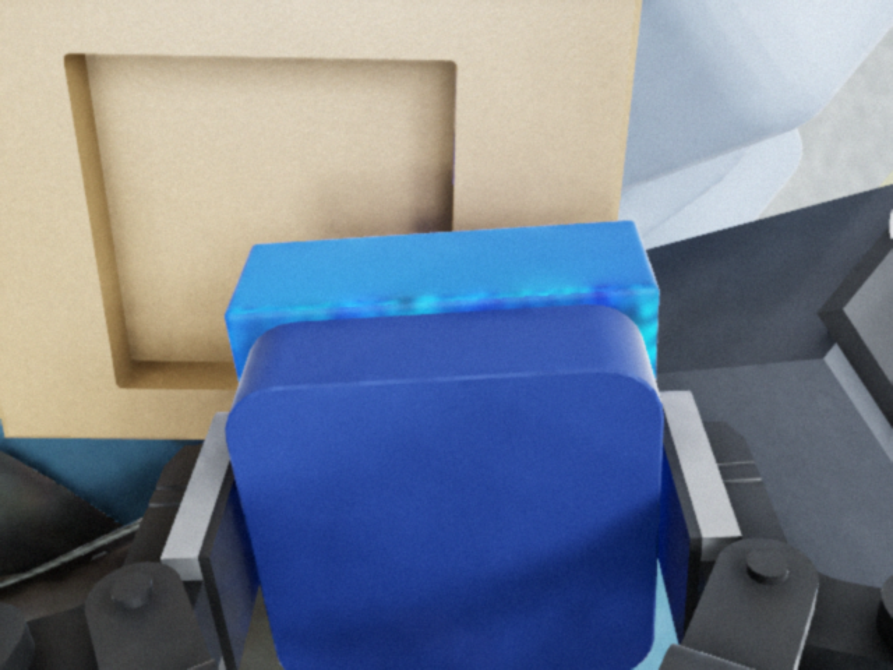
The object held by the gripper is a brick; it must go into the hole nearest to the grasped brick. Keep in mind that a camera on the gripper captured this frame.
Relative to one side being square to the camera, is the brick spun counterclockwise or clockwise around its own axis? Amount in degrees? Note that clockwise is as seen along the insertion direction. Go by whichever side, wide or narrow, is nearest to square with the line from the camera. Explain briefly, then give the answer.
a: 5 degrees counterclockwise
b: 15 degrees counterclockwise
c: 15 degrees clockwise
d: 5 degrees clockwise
Across its leading end, its midline runs from [281, 399] to [632, 379]
Square to the camera, that would run from [279, 387] to [631, 391]
So it's rolled about 5° counterclockwise
So: a
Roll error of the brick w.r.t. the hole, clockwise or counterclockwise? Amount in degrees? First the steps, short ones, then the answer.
Across its leading end, its midline runs from [281, 399] to [632, 379]
Matched to the hole, that would run from [279, 385] to [631, 393]
So it's rolled about 6° counterclockwise
So: 6 degrees counterclockwise
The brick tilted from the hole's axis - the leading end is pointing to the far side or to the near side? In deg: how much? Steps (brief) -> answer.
If it were straight, the brick would be seen about 32° from end-on
It's seen about 34° from end-on
Its rear end leans 34 - 32 = 2° to the far side, so its leading end points to the near side
So: 2 degrees to the near side
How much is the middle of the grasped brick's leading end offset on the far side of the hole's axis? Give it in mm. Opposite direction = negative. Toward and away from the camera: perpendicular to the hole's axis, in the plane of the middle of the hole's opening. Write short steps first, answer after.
Leading end at [455, 389], hole at [272, 238]
Gap along the axis ≈ 23.1 mm
Pushed straight in, it lands at [453, 327]
Its miss has a component of 63.1 px to the far side
Scale that way ≈ 4.59 px/mm
Offset = 63.1 / 4.59 = 13.7 mm
So: +13.7
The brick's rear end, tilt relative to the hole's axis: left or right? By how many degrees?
1 degree left
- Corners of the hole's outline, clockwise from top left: [62, 53], [457, 60], [448, 392], [116, 388]
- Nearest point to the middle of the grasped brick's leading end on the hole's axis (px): [253, 292]
